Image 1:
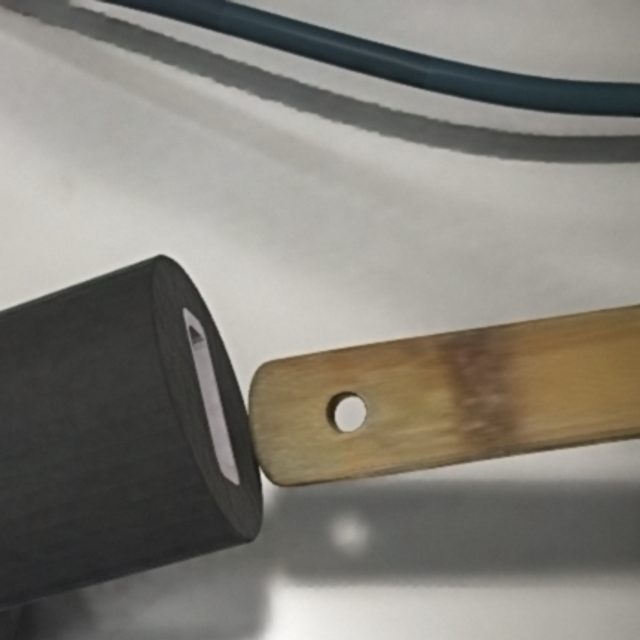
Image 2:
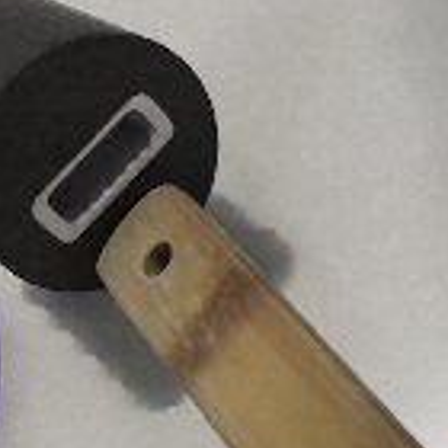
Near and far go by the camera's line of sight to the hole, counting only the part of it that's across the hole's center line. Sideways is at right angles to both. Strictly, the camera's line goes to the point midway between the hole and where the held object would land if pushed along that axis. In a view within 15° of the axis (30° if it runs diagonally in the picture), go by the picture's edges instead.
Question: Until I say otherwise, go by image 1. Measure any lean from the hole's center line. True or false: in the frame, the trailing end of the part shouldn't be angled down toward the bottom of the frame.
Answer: True
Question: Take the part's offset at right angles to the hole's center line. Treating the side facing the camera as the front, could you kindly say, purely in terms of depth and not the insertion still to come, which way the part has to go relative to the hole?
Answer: Toward the front
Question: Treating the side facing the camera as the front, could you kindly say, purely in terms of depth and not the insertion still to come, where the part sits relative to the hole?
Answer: Behind it
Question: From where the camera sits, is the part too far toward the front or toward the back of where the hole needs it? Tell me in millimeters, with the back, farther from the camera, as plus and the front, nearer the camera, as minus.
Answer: +11 mm
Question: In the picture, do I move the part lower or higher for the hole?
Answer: Move it higher in the picture.
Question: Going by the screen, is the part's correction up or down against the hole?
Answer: The correction is up on the screen.
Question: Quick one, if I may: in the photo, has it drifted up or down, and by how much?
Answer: Down, 8 mm
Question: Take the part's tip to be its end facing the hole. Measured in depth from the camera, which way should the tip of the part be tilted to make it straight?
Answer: Toward the camera
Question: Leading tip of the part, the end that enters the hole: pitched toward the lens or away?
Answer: Away
